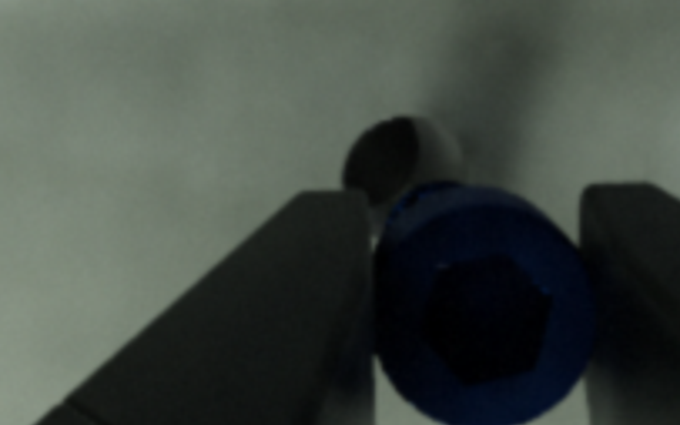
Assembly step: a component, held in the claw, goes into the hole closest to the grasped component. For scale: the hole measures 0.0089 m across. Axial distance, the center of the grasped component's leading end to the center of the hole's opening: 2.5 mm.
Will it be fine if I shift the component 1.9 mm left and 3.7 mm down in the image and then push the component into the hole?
No. That move goes the wrong way. Swing the component's tail end 10° right and 3° down in the image, pivoting on its leading end. Move the component 1.9 mm left and 3.7 mm up in the image. Then guide it straight in.
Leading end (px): (440, 237)
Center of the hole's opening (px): (406, 179)
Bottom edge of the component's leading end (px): (440, 296)
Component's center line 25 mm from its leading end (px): (479, 306)
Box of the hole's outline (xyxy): [344, 116, 467, 242]
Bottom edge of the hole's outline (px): (406, 243)
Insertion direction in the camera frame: [-0.22, -0.03, 0.97]
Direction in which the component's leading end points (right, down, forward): [-0.05, 0.01, 1.00]
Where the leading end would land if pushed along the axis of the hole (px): (431, 230)
